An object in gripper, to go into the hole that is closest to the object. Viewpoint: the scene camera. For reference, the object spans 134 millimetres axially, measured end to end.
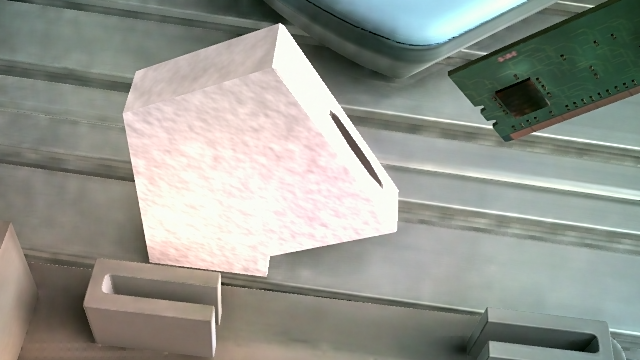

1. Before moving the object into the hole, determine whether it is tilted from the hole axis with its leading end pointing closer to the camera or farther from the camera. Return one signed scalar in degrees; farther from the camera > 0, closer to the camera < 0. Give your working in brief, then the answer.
If it were straight, the object would be seen about 78° from end-on
It's seen about 71° from end-on
Its back end leans 78 - 71 = 7° closer to the camera, so its leading end points farther from the camera
=> +7
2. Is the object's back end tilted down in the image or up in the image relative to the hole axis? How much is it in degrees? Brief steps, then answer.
Leading end at (477, 108)
30 mm back along its center line: (590, 63)
If it were straight, that would be at (597, 78)
The difference has a component of 16.4 px up in the image
At about 4.16 px/mm, that's 16.4 / 4.16 = 3.9 mm
Its back end leans asin(3.9 / 30) = 7° that way, so its leading end points down in the image
=> Up, 7°
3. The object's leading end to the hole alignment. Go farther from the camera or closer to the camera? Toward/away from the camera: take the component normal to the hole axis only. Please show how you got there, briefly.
Leading end at (477, 108), hole at (357, 151)
Gap along the axis ≈ 33.1 mm
Pushed straight in, it lands at (361, 138)
Its miss has a component of 6.9 px farther from the camera
Scale that way ≈ 1.31 px/mm
Offset = 6.9 / 1.31 = 5.3 mm
=> Closer
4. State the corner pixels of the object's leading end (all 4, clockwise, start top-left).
(447, 71), (505, 138), (505, 143), (447, 75)
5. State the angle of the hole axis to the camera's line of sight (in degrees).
69°
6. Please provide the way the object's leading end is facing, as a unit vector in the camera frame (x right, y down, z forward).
[-0.79, 0.31, 0.53]
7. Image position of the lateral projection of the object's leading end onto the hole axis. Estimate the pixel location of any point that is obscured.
(476, 122)
